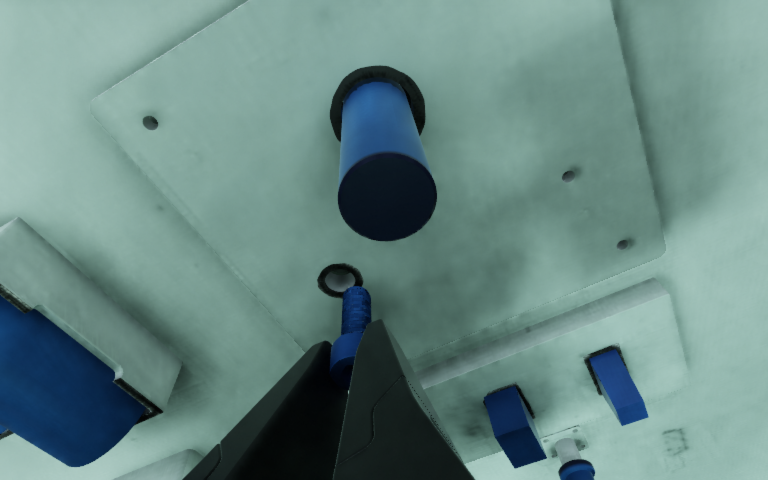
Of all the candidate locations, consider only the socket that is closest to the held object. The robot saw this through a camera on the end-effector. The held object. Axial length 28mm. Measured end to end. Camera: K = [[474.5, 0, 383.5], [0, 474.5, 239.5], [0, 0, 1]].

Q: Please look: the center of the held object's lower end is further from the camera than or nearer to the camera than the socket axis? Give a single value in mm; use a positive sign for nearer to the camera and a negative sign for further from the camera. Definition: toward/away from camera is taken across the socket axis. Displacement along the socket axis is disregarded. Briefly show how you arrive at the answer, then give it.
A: Leading end at (356, 296), socket at (340, 281)
Gap along the axis ≈ 4.6 mm
Pushed straight in, it lands at (356, 286)
Its miss has a component of 5.1 px further from the camera
Scale that way ≈ 2.74 px/mm
Offset = 5.1 / 2.74 = 1.9 mm
Answer: -1.9
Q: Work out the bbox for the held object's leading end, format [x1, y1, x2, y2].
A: [342, 286, 370, 307]
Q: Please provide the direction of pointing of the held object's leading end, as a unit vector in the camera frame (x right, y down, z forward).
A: [-0.04, -0.55, 0.83]
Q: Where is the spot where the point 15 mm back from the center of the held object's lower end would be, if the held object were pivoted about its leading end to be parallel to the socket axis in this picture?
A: (357, 334)
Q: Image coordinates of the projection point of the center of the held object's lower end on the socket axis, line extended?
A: (339, 291)
